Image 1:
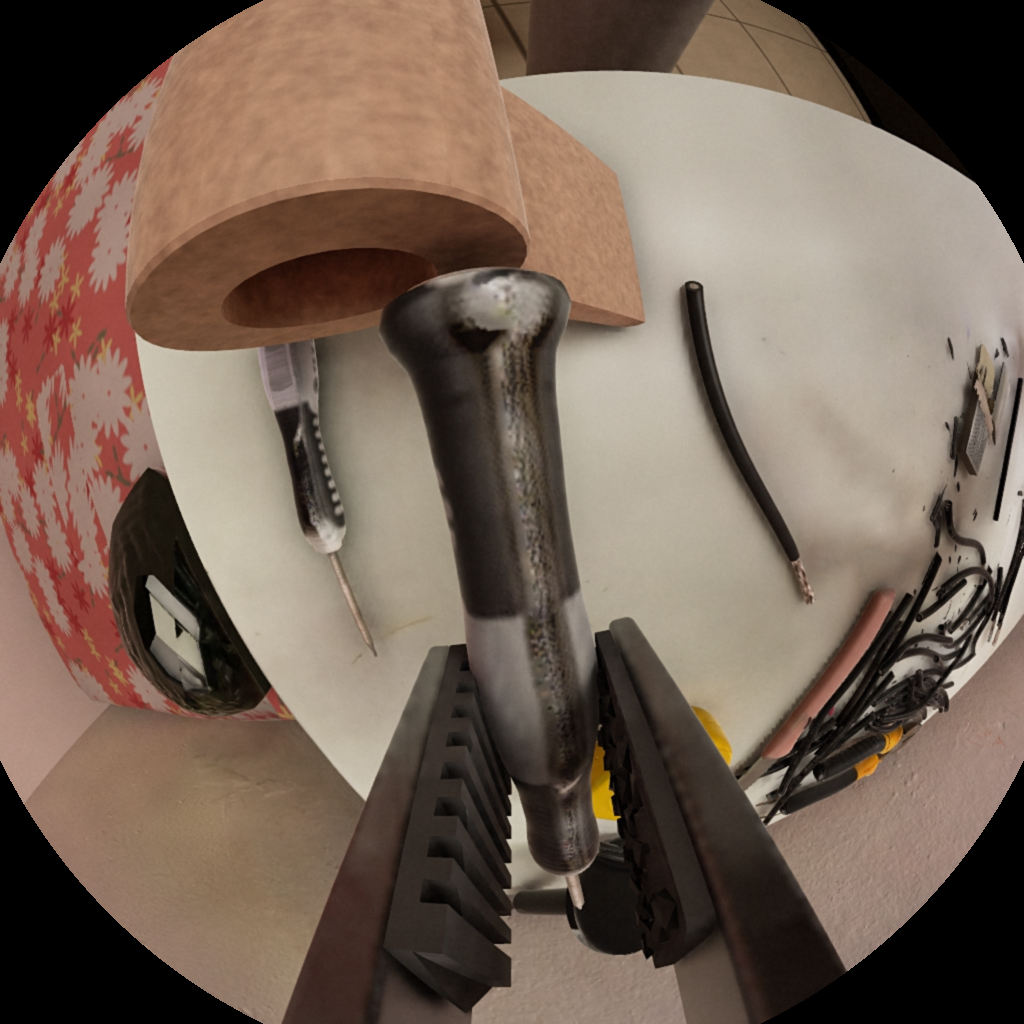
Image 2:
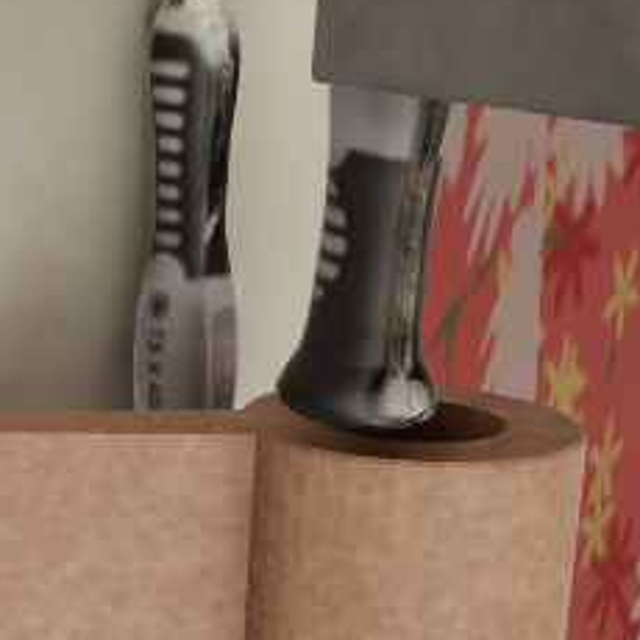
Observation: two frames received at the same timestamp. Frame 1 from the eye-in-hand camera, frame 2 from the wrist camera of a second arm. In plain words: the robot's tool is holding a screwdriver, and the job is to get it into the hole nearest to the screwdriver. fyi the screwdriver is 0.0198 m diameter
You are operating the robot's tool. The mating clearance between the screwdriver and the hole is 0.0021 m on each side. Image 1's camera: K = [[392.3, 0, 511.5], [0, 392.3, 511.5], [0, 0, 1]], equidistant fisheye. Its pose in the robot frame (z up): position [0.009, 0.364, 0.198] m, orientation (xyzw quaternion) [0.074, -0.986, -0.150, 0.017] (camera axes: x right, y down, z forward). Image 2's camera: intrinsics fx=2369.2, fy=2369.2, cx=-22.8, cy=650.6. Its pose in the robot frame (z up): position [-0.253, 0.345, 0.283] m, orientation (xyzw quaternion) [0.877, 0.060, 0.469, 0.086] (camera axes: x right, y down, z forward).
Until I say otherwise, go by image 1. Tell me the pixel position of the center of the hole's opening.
[329, 294]
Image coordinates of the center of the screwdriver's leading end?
[471, 294]
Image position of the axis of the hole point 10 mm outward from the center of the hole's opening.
[340, 380]
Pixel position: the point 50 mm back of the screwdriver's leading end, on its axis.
[541, 703]
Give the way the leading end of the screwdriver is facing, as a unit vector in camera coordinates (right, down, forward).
[-0.16, -0.96, -0.24]
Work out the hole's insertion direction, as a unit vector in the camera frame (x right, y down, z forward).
[-0.14, -0.95, -0.30]
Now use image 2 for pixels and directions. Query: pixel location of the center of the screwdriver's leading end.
[353, 412]
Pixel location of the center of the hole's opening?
[411, 419]
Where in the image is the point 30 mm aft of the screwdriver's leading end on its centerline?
[382, 167]
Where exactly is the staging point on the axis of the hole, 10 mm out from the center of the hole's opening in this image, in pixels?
[417, 342]
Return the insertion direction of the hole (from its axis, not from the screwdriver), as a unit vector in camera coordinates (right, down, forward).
[-0.02, 0.94, 0.33]
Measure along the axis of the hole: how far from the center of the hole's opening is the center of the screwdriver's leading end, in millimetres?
4 mm
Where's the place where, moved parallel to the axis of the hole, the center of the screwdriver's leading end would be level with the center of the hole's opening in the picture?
[351, 440]
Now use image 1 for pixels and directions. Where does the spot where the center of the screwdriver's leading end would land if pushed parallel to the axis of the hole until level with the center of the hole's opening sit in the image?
[466, 264]
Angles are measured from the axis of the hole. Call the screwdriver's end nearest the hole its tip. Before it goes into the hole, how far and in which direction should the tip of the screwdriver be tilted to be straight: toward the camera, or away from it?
4° toward the camera
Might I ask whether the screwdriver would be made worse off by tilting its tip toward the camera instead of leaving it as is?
No
